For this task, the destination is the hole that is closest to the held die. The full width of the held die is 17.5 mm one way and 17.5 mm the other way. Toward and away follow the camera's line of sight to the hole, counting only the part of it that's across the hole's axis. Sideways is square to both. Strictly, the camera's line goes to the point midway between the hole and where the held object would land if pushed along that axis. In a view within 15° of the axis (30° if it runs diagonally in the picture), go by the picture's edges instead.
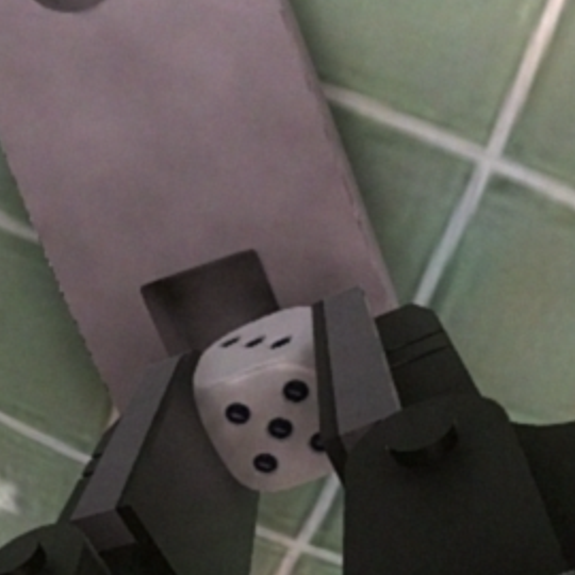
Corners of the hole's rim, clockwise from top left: (137, 286), (255, 246), (302, 365), (187, 397)
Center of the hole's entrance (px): (219, 326)
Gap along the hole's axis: 18.6 mm
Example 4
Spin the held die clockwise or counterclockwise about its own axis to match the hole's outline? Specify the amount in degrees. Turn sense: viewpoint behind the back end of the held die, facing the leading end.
Clockwise, 4°
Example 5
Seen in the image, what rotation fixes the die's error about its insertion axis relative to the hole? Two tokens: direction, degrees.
clockwise 4
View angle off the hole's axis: 26°
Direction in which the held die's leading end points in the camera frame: [0.01, -0.23, 0.97]
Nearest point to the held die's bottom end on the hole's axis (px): (191, 373)
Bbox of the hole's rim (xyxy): [137, 246, 302, 397]
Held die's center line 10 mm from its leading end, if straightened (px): (274, 402)
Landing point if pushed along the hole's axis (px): (298, 321)
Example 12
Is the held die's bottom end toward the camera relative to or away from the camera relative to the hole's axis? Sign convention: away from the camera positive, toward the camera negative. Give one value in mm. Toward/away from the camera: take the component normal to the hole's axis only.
-6.9
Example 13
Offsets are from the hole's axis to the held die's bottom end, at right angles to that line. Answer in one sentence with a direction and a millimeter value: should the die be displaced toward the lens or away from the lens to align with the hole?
It should be displaced 6.9 mm away from the lens.
